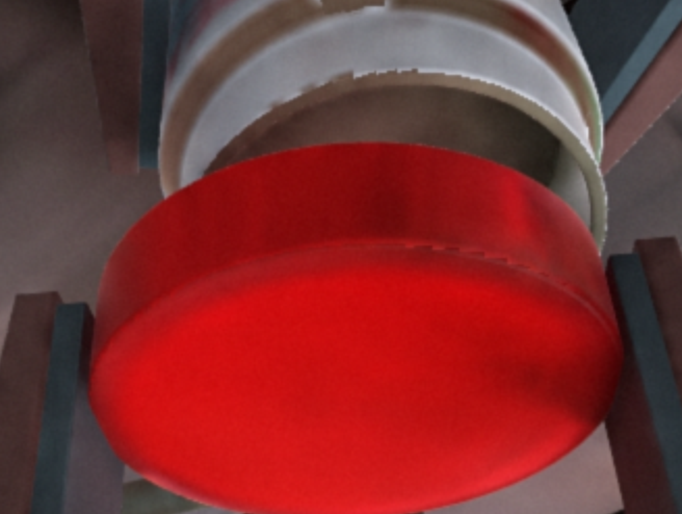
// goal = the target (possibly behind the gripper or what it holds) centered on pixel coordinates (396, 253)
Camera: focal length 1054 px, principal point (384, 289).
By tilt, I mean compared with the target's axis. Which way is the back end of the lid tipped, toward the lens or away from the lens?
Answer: Away from the lens

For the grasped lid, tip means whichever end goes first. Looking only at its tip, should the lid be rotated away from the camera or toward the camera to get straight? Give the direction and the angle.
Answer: Away from the camera, 8°

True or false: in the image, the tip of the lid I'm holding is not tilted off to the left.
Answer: True

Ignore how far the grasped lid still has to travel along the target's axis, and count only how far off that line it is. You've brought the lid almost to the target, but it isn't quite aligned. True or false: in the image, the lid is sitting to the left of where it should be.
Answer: True
